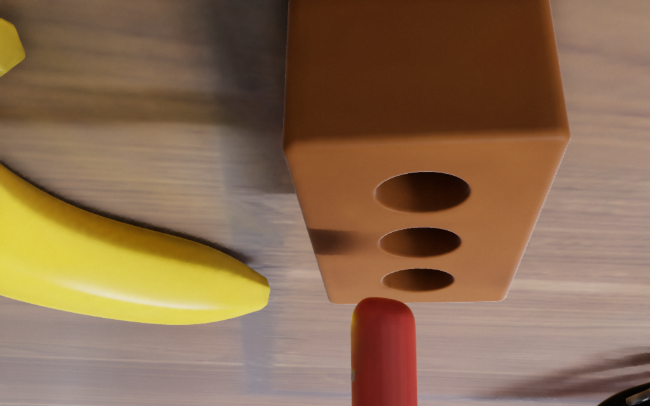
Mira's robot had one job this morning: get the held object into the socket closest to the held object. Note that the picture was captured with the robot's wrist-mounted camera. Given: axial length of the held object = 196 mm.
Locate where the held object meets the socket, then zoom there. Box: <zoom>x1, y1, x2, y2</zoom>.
<zoom>240, 130, 510, 400</zoom>
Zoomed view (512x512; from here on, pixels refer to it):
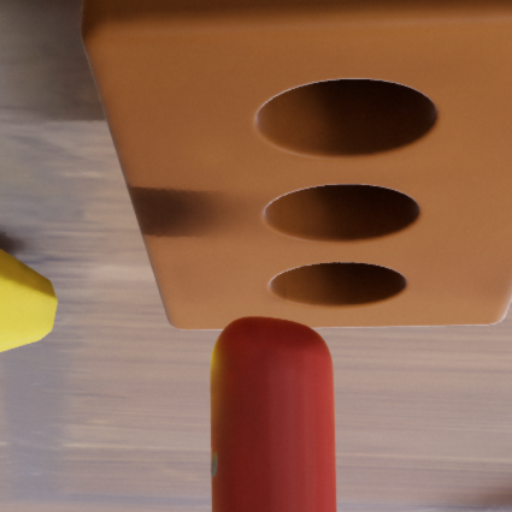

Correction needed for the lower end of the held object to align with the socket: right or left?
right
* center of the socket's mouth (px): (340, 215)

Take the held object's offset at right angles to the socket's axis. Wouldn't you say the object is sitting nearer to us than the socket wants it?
Yes

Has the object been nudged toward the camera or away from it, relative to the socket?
Toward it

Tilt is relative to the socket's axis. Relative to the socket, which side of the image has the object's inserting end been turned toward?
Right

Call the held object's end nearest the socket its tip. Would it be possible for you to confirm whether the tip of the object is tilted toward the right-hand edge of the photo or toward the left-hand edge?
It is tilted toward the right-hand edge.
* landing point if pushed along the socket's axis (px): (268, 210)
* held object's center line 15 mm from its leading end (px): (262, 441)
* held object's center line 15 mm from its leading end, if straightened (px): (273, 442)
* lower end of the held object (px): (270, 323)
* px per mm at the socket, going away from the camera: 3.0
